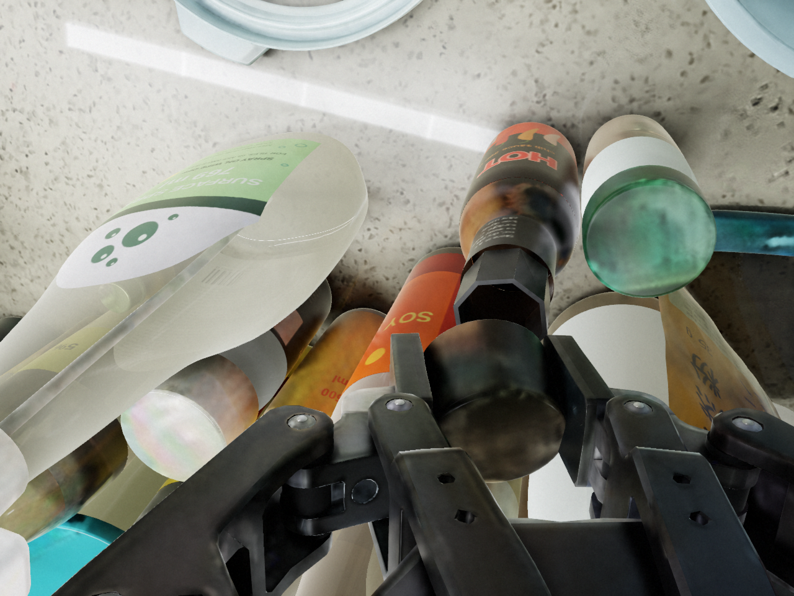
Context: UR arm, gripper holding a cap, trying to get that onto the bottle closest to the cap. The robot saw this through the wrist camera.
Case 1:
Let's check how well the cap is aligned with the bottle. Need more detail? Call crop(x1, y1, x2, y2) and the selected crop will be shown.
crop(330, 230, 580, 480)
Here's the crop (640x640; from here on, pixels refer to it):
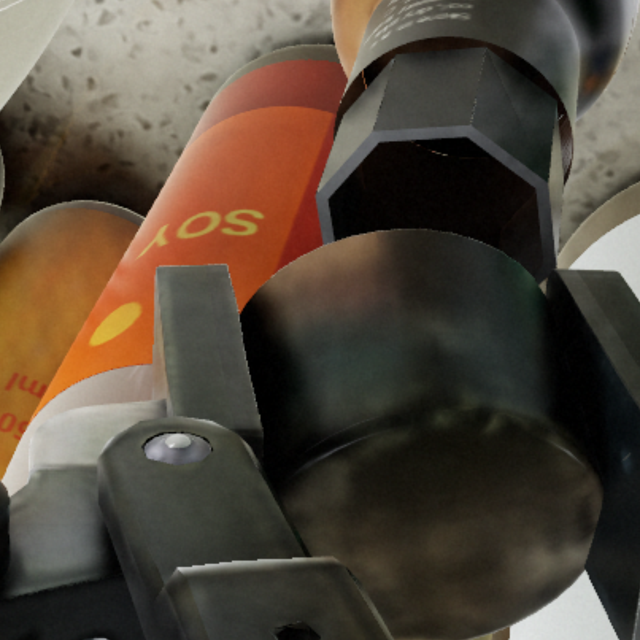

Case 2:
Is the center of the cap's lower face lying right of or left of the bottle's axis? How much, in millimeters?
Left, 2.0 mm

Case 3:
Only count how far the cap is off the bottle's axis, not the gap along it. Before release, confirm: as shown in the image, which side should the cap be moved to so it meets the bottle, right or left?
Right

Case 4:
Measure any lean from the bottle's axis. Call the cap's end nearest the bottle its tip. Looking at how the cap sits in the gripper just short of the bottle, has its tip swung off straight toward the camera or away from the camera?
Its tip has swung 9° toward the camera.

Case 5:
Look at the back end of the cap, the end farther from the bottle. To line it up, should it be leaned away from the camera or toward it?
Toward it

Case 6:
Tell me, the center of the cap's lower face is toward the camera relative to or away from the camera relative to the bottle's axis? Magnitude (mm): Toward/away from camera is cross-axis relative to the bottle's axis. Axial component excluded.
Away, 1.6 mm

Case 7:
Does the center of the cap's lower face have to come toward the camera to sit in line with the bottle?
Yes
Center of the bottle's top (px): (434, 230)
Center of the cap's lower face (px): (389, 351)
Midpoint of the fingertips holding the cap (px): (378, 352)
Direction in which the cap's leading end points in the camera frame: [-0.03, -0.62, 0.78]
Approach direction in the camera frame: [0.24, -0.46, 0.85]
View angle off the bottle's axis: 30°
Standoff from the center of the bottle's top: 23.7 mm
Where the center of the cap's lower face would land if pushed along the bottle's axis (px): (415, 238)
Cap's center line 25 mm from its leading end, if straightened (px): (354, 505)
